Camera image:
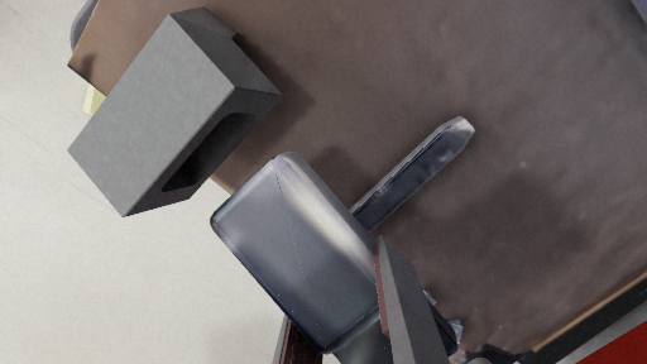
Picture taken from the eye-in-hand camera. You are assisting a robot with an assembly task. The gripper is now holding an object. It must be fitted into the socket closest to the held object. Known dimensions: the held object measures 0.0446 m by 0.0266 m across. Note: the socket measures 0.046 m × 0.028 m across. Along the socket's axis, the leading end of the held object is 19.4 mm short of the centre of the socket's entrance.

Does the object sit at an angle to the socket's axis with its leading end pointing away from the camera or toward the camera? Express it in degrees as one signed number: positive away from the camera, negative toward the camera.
-6

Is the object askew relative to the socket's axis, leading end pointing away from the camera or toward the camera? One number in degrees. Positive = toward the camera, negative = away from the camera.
+6

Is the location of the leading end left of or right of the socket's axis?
Right

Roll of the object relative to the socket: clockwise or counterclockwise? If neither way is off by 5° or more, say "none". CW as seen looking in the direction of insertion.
none

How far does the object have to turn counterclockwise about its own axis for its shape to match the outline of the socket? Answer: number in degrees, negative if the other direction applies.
+3

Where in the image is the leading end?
[249, 182]

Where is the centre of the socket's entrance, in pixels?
[210, 152]

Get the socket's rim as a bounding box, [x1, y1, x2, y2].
[156, 112, 260, 194]

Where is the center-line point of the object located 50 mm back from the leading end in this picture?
[327, 272]

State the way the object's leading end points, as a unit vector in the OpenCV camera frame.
[-0.65, -0.76, 0.00]

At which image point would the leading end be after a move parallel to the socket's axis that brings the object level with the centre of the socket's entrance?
[219, 148]
